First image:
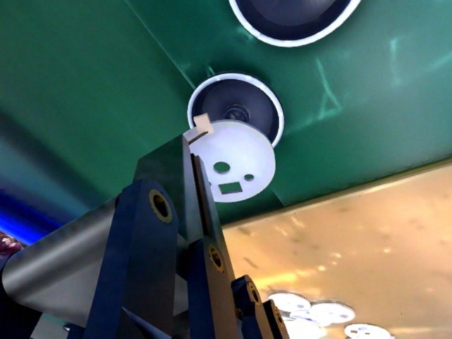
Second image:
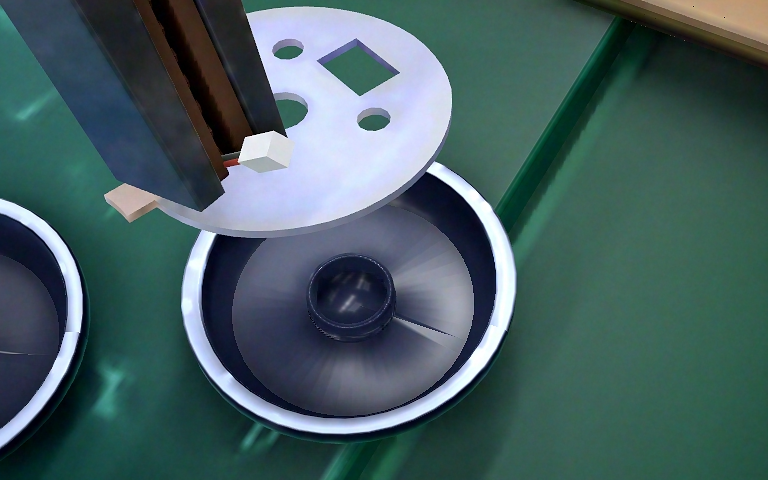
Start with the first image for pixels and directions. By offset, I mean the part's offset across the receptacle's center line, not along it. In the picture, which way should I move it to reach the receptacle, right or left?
left

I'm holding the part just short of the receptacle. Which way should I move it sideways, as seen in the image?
Left.

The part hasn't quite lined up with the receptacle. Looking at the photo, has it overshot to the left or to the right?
It has overshot to the right.

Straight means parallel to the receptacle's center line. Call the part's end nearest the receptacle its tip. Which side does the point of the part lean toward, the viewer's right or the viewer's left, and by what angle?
The viewer's left, 9°

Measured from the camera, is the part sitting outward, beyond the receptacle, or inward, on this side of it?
Inward

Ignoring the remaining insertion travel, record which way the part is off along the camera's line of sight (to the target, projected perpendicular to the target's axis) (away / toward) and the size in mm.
Toward, 6.5 mm

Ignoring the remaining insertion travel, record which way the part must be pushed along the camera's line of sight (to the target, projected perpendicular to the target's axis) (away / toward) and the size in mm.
Away, 6.5 mm
